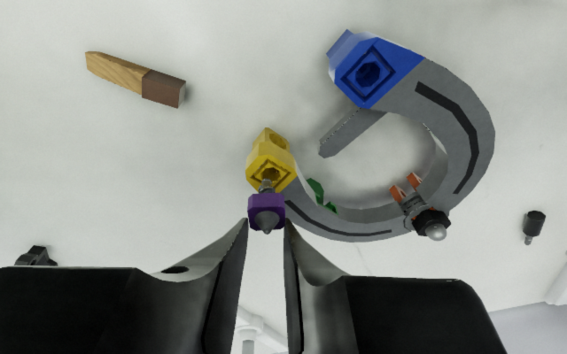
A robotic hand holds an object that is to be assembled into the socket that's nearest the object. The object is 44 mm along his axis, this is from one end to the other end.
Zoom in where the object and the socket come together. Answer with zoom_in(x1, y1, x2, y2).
zoom_in(210, 130, 310, 230)
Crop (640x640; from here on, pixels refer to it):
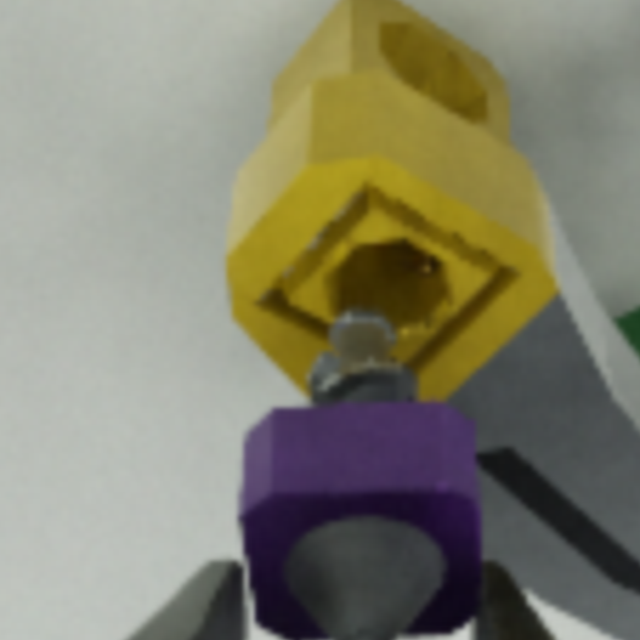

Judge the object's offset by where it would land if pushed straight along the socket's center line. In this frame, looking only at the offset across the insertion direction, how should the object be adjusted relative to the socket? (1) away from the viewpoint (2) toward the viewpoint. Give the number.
2

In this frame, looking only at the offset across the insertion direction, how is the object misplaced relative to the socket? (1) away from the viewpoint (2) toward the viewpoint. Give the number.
1

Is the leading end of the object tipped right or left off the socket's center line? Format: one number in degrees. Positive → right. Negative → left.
-1.2

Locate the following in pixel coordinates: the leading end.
(363, 320)

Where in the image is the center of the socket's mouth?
(389, 290)

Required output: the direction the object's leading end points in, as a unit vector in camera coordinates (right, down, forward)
[-0.06, -0.65, 0.76]

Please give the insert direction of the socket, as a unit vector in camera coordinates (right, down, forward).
[-0.04, -0.65, 0.76]

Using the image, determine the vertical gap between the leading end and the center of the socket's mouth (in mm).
1.5

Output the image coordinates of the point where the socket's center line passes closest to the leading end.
(389, 299)

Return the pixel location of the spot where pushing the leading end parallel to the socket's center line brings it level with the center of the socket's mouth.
(363, 311)

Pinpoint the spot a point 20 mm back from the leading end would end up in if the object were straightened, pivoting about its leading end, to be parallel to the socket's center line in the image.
(359, 456)

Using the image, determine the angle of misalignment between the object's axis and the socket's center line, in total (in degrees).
1.3

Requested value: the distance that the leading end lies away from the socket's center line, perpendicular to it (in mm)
4.1
